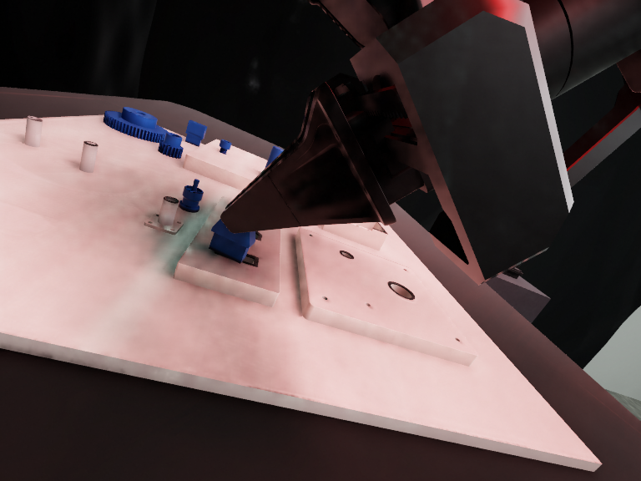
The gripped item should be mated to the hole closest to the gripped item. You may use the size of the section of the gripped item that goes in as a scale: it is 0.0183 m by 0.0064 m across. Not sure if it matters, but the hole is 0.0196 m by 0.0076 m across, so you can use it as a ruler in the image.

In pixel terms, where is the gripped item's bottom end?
(226, 254)

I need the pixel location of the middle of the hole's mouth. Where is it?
(237, 255)

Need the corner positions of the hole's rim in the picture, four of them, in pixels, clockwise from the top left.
(220, 246), (254, 258), (253, 264), (217, 252)

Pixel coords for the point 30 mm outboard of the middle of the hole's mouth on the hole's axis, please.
(255, 206)

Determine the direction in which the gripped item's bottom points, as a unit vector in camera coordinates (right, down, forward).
[-0.41, 0.86, 0.31]

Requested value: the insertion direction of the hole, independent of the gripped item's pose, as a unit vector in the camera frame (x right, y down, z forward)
[-0.40, 0.86, 0.32]

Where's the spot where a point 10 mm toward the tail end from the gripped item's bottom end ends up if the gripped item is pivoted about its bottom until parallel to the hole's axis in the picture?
(232, 237)

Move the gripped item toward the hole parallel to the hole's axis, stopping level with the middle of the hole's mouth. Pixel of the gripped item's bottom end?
(226, 255)

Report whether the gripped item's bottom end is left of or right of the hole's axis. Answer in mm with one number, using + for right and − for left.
-5.2

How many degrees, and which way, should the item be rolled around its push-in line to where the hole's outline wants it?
15° counterclockwise.

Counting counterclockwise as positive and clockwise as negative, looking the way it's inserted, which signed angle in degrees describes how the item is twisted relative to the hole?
-15°

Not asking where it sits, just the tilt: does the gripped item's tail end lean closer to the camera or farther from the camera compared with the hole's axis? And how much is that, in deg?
0°

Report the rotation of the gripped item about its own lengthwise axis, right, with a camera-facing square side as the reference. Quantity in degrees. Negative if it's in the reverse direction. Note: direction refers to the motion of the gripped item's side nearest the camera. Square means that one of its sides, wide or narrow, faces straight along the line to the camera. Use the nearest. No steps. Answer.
-15

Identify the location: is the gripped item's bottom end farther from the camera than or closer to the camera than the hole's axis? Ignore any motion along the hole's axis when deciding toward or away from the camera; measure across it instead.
closer

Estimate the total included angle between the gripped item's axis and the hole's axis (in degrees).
1
